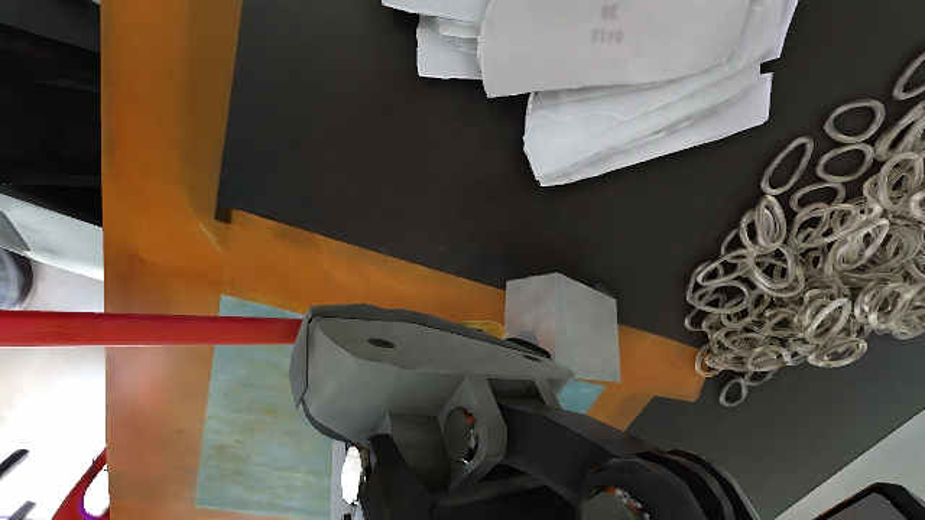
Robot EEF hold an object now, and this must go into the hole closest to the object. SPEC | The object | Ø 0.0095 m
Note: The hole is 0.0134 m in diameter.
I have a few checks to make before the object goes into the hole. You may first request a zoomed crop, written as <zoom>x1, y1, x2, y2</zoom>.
<zoom>440, 270, 590, 420</zoom>
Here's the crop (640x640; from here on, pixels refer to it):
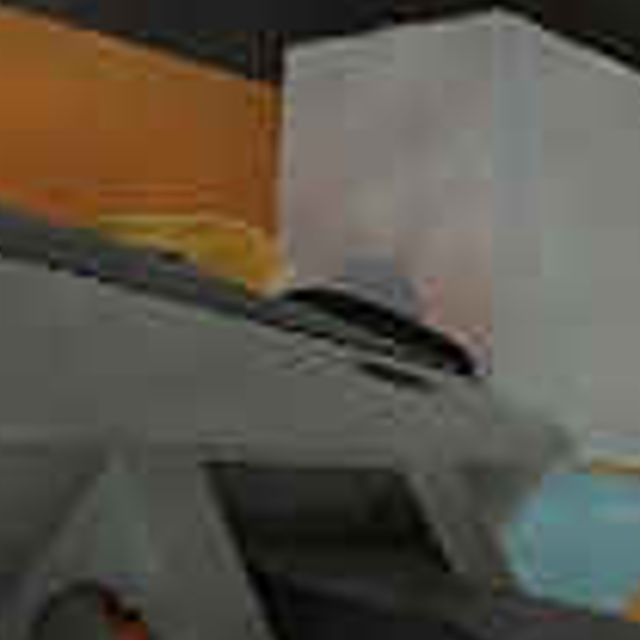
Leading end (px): (294, 266)
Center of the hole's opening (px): (369, 321)
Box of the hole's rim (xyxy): [317, 254, 424, 390]
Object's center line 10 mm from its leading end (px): (226, 265)
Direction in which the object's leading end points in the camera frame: [0.74, 0.15, 0.65]
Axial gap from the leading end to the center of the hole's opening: 8.2 mm
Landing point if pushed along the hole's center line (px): (345, 277)
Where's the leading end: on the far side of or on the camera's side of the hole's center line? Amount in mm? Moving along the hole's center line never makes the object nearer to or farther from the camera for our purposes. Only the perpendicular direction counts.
3.9 mm to the far side
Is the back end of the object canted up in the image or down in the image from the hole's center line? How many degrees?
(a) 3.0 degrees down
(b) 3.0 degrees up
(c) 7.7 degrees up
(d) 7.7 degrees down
d
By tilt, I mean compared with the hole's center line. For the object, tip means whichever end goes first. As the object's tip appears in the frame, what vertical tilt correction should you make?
Tip tilted down
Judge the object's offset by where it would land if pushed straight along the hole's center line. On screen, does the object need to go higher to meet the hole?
No
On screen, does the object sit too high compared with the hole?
Yes
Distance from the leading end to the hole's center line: 5.5 mm
